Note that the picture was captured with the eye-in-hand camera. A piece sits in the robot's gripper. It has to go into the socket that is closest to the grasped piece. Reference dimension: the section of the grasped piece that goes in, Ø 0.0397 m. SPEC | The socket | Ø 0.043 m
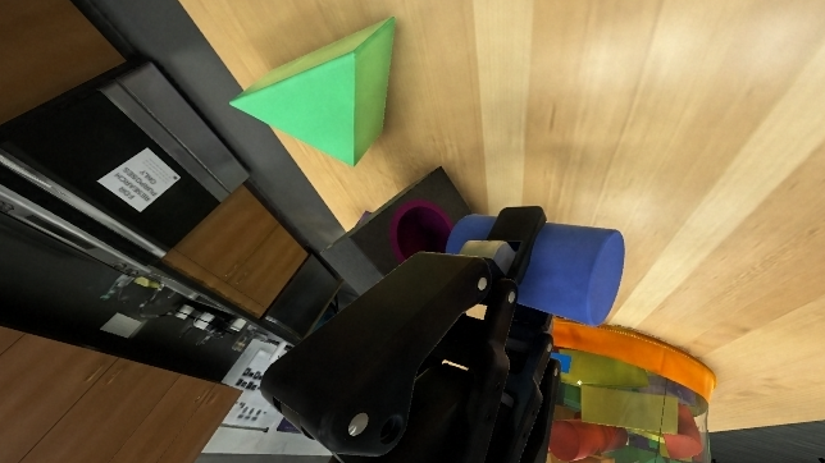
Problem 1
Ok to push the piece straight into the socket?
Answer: No. Tilt the piece's back end 21° toward the top of the picture, pivoting on its leading end. Shift the piece 14.2 mm toward the top of the picture and 4.5 mm further from the camera. Then guide it straight in.
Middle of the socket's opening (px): [426, 239]
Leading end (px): [470, 250]
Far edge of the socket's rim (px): [451, 232]
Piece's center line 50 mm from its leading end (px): [552, 269]
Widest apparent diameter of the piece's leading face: 72 px
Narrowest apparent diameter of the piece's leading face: 47 px
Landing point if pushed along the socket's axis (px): [428, 261]
